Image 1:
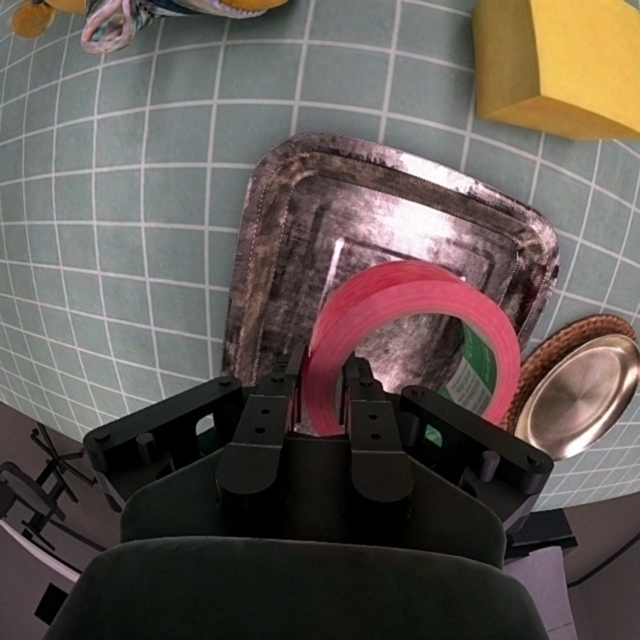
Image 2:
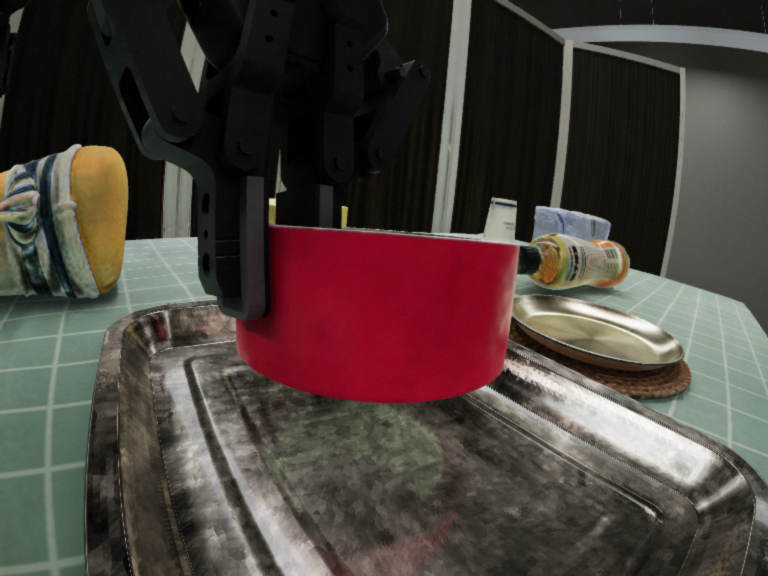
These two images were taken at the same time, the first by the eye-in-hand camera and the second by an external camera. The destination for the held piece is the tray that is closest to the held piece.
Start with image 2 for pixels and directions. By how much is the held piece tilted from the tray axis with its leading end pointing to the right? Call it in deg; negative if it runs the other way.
+2

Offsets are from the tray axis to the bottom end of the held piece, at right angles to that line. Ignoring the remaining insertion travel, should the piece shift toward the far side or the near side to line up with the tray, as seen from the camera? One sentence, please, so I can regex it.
It should shift toward the near side.

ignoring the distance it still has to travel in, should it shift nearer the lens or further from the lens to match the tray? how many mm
nearer the lens, 28.5 mm

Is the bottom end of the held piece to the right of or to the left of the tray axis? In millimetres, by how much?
8.2 mm left

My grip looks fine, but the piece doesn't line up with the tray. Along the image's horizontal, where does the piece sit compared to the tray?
To the left of it.

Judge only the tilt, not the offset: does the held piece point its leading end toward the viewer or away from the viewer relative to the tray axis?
Toward

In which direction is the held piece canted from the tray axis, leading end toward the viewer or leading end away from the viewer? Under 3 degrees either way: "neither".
Toward
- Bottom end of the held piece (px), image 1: [402, 351]
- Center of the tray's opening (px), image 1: [368, 374]
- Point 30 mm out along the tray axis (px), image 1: [370, 406]
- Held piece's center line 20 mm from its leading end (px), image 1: [409, 368]
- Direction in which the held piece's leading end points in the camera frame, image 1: [0.04, -0.35, 0.93]
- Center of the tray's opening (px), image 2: [386, 409]
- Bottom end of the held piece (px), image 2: [370, 343]
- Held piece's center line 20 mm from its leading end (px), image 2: [373, 292]
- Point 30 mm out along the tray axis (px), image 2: [397, 325]
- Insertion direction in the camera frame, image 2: [-0.11, 0.96, 0.26]
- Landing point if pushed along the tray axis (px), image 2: [367, 368]
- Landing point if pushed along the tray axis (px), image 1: [399, 341]
